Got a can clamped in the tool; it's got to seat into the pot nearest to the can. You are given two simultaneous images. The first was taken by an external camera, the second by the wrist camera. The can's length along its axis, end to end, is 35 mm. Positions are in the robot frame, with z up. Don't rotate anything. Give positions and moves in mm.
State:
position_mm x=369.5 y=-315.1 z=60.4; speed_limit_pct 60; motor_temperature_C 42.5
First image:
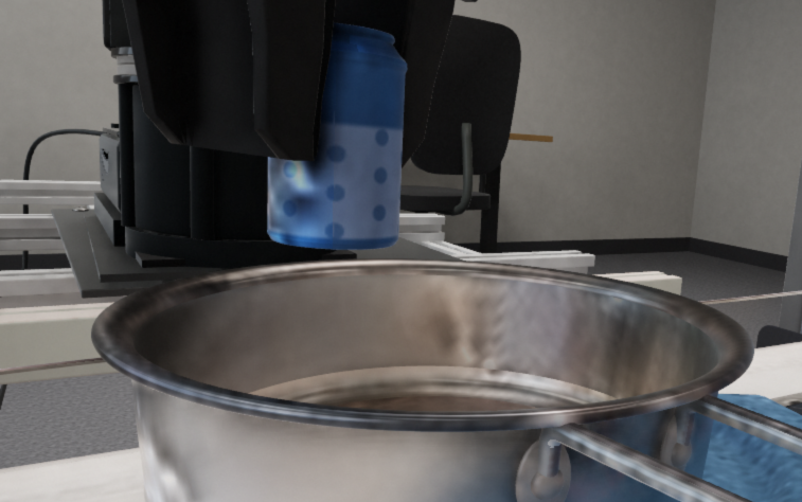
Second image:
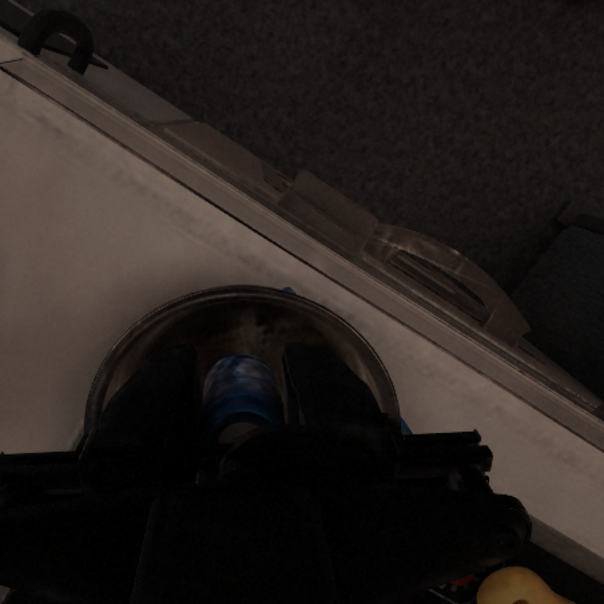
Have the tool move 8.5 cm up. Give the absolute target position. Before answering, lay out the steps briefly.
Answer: Now at x=369.5 y=-315.1 z=60.4
Move by x=0.0 y=0.0 z=85.0
x: 369.5 + 0.0 = 369.5
y: -315.1 + 0.0 = -315.1
z: 60.4 + 85.0 = 145.4
So: x=369.5 y=-315.1 z=145.4
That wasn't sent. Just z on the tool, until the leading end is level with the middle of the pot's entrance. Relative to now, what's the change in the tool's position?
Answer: x=0.0 y=0.0 z=-8.7
